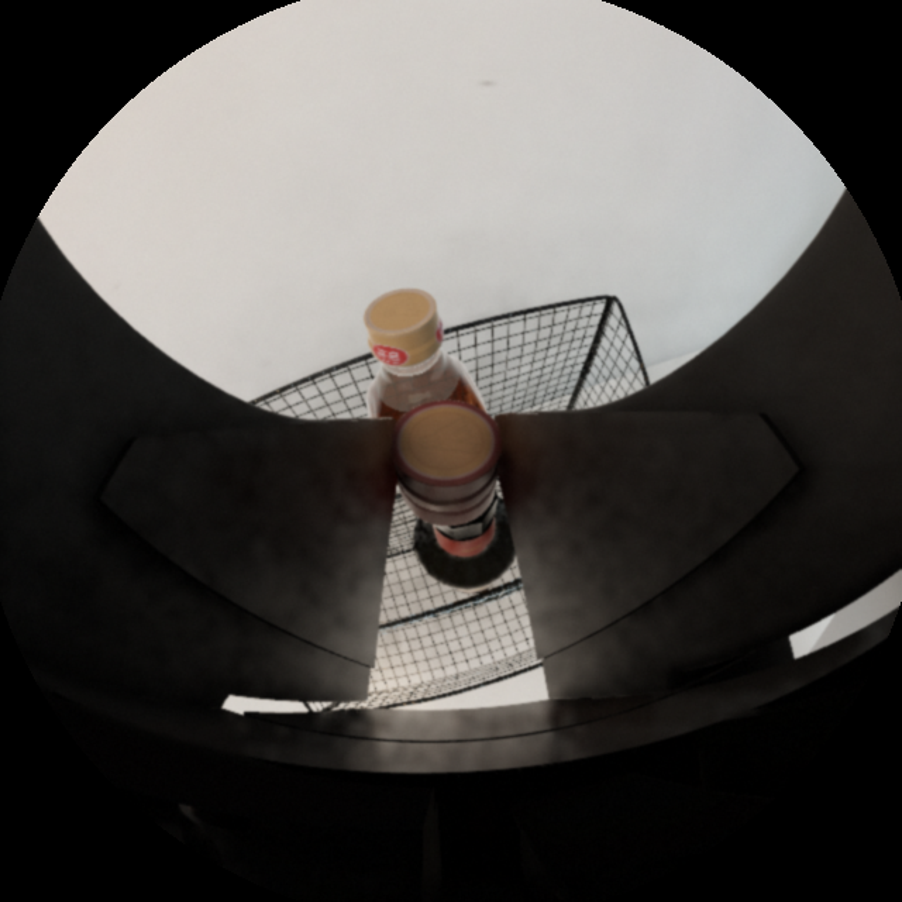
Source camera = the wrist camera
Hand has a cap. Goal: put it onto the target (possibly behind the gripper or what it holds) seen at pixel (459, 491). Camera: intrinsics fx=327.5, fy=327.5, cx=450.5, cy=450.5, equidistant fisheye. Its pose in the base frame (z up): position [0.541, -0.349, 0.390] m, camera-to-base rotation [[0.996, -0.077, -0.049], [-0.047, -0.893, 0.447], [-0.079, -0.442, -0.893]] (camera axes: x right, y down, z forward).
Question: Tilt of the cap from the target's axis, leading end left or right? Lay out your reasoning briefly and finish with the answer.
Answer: Leading end at [448, 485]
20 mm back along its center line: [446, 448]
If it were straight, that would be at [441, 460]
The difference has a component of 6.6 px right
At about 3.53 px/mm, that's 6.6 / 3.53 = 1.9 mm
Its back end leans asin(1.9 / 20) = 5° that way, so its leading end points left
So: Left
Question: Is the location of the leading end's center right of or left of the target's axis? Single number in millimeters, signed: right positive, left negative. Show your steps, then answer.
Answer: Leading end at [448, 485], target at [459, 491]
Gap along the axis ≈ 5.3 mm
Pushed straight on, it lands at [449, 490]
Its miss has a component of 9.8 px left
Scale that way ≈ 2.86 px/mm
Offset = 9.8 / 2.86 = 3.4 mm
So: -3.4
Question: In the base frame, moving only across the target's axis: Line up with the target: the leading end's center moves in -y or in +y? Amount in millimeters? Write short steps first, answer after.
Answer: Move right ≈ 3.4 mm, along [0.99, 0.14, 0.00]
Move away from the camera ≈ -1.0 mm, along [-0.14, 0.99, 0.00]
y: 3.4 × 0.14 + -1.0 × 0.99 = -0.5 mm
So: -y, 0.5 mm
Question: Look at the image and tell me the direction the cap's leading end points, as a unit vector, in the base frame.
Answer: [-0.07, -0.20, -0.98]
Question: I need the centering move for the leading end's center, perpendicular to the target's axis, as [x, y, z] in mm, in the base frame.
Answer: [3.6, -0.5, 0.0]
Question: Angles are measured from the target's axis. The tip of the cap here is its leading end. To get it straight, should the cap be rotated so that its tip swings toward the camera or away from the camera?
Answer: Away from the camera
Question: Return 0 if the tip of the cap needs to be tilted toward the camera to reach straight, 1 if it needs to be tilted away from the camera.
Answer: 1
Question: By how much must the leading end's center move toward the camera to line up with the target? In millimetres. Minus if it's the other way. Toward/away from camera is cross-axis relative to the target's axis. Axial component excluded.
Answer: +1.0
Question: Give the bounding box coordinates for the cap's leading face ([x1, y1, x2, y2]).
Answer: [401, 448, 494, 528]
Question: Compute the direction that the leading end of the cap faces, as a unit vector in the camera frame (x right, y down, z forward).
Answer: [0.02, 0.62, 0.78]
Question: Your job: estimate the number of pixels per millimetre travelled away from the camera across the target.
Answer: 2.7
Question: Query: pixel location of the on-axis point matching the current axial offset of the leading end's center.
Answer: [458, 486]
